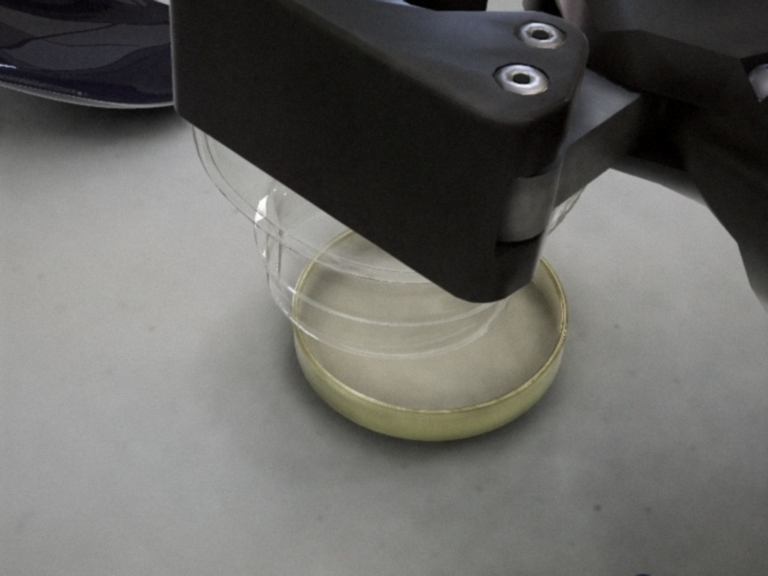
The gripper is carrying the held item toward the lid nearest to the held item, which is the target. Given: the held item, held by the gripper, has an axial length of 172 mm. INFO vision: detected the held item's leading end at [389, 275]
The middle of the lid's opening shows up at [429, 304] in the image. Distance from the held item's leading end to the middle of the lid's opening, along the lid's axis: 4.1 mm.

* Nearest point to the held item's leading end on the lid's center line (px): [430, 292]
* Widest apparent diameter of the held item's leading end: 244 px
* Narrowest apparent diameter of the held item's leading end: 159 px
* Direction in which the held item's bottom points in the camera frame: [-0.07, 0.75, 0.66]
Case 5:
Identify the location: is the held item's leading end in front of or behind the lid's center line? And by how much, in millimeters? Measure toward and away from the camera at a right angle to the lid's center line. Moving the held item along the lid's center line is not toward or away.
Behind, 5 mm
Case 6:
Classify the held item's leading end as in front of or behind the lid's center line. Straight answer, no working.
Behind
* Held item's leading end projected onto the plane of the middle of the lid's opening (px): [389, 287]
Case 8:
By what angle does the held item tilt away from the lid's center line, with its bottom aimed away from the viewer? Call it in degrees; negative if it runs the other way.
-6
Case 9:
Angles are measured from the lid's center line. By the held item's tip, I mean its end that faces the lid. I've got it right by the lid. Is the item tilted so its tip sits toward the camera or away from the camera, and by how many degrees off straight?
Tip toward the camera, 6°
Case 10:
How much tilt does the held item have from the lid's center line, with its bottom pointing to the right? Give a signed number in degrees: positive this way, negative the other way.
-4
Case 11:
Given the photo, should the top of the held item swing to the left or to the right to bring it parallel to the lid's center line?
Left
